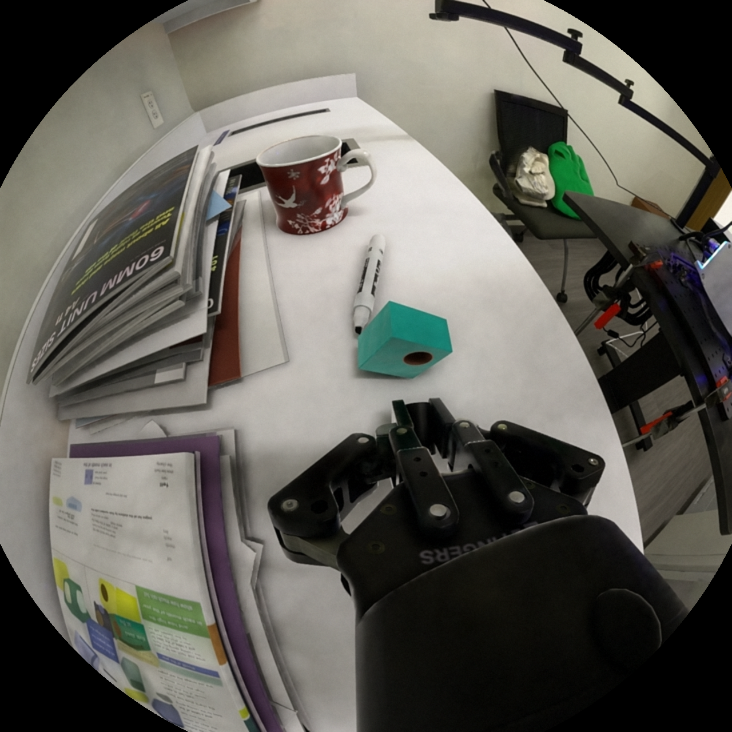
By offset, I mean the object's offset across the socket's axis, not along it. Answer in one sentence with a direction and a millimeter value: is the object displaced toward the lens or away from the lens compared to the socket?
It is displaced 4 mm away from the lens.

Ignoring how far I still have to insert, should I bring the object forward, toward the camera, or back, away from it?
I should bring it forward.

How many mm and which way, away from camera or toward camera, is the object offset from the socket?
4 mm away from the camera.

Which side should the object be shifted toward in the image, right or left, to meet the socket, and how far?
Right, 3 mm

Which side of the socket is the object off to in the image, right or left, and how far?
Left, 3 mm

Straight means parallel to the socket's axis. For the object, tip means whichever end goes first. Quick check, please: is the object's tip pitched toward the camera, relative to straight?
Yes
